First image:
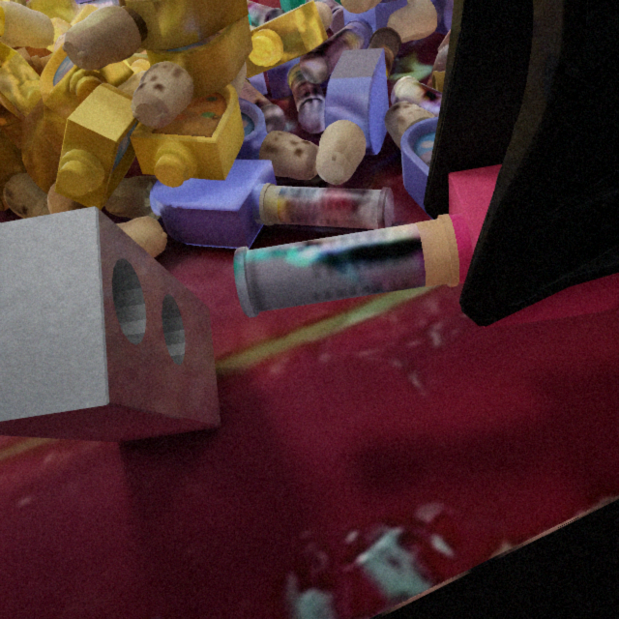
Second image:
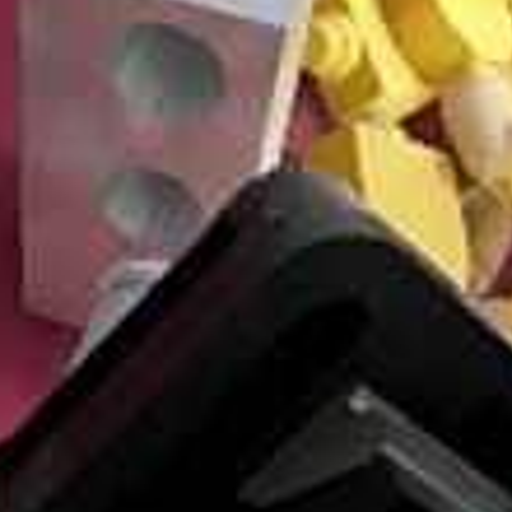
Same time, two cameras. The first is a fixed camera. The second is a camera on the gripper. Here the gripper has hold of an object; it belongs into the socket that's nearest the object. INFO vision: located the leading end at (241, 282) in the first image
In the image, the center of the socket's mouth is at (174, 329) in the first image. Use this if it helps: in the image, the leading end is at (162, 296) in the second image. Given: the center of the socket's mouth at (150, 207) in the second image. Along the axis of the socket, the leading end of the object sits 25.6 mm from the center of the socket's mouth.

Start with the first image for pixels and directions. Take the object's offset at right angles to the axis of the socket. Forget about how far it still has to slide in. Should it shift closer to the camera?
No
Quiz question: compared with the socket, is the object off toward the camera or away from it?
Toward it
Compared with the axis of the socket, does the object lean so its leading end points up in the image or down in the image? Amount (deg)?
0 degrees
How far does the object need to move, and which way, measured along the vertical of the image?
12 mm toward the bottom
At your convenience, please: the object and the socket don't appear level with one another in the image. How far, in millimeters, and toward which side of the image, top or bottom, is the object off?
Toward the top, 12 mm
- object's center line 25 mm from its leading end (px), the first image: (317, 271)
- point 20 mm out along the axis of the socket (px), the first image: (232, 320)
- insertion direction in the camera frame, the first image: [-0.99, 0.16, 0.07]
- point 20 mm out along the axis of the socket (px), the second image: (119, 278)
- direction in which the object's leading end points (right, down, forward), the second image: [0.31, -0.63, 0.71]
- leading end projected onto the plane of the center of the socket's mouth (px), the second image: (200, 202)
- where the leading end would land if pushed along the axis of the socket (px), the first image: (165, 295)
